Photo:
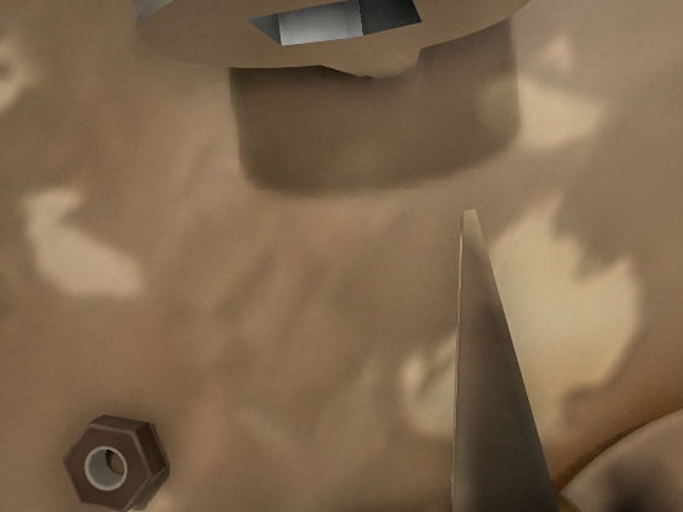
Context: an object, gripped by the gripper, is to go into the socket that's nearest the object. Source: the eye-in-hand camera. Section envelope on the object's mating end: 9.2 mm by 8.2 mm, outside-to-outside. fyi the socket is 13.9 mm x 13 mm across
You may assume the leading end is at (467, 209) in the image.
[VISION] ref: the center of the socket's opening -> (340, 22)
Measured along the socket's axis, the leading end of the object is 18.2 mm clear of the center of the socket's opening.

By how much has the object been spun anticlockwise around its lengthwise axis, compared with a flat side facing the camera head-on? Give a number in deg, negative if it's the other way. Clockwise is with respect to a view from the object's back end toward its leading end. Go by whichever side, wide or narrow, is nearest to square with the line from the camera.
-3

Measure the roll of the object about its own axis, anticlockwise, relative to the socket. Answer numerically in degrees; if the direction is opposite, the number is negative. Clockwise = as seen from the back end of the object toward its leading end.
-5
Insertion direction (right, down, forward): [-0.13, -0.99, -0.07]
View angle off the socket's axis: 76°
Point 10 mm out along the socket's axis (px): (354, 133)
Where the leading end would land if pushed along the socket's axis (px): (442, 7)
